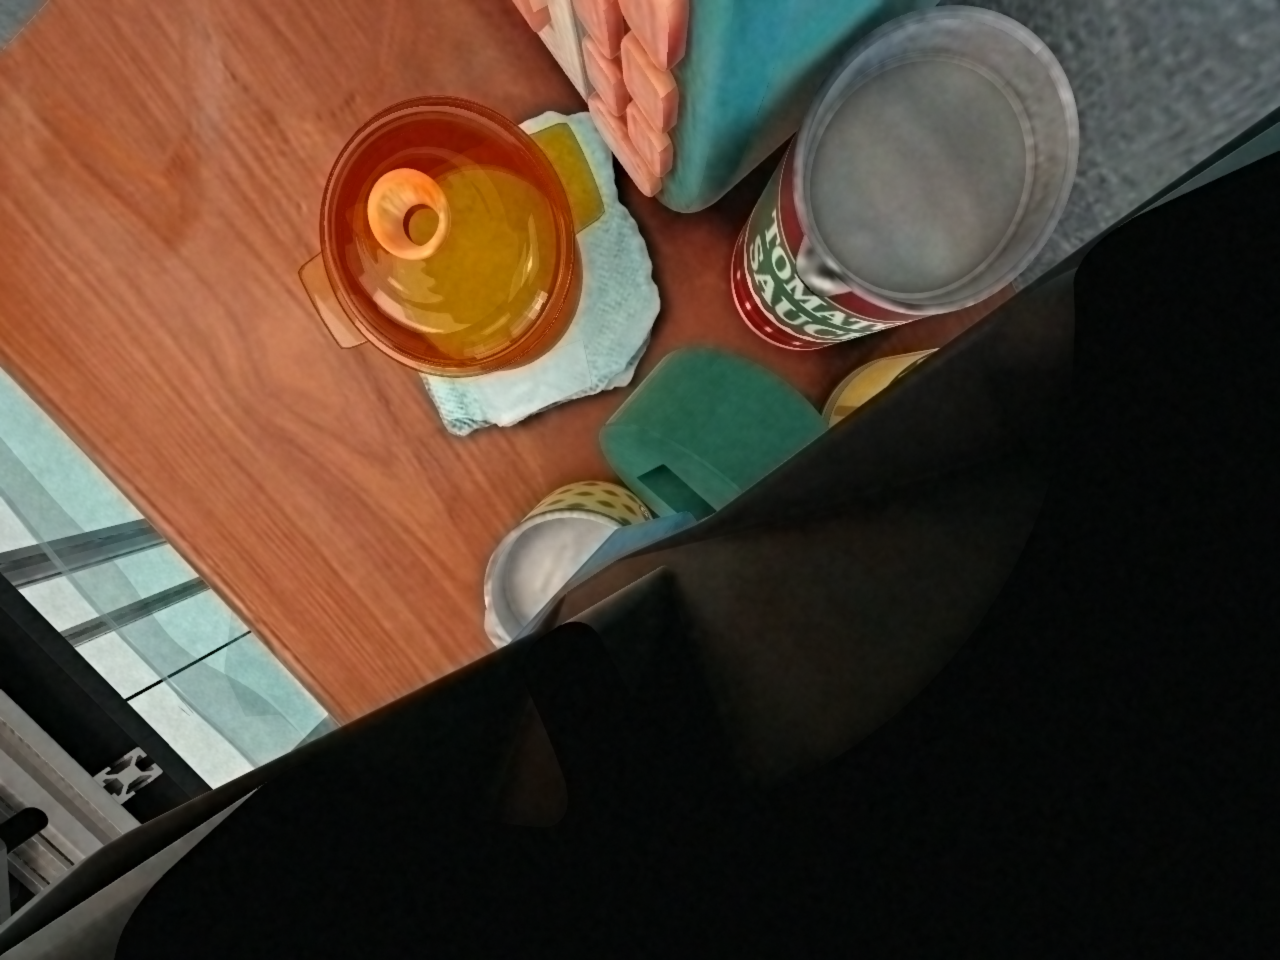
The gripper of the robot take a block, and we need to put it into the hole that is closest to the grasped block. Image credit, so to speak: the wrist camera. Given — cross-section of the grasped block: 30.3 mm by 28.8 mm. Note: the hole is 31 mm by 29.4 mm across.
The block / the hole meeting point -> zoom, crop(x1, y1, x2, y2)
crop(600, 230, 1110, 740)
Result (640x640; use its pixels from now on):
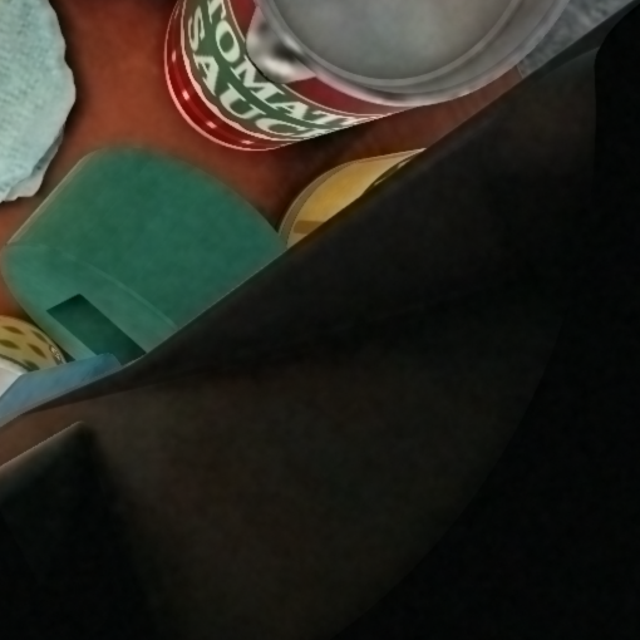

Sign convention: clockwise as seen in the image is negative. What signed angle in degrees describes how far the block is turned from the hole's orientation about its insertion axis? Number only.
-10

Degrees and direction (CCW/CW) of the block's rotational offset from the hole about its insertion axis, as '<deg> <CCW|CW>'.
10 CW

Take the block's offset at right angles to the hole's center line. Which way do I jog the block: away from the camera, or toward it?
away

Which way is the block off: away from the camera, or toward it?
toward

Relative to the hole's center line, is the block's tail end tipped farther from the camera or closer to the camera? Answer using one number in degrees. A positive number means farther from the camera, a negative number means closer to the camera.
-21

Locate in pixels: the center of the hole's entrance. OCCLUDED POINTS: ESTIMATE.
(105, 341)

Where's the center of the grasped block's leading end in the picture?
(104, 417)

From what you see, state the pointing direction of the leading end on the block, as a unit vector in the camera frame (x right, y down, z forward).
[0.57, -0.57, 0.60]

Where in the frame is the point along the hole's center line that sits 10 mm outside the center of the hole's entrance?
(82, 372)

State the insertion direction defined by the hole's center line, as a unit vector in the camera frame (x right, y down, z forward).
[0.60, -0.75, 0.28]

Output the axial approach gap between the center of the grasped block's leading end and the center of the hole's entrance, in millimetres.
20 mm

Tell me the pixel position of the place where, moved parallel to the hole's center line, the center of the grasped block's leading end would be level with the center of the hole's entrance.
(157, 343)

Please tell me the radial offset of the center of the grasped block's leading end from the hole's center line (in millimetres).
24 mm
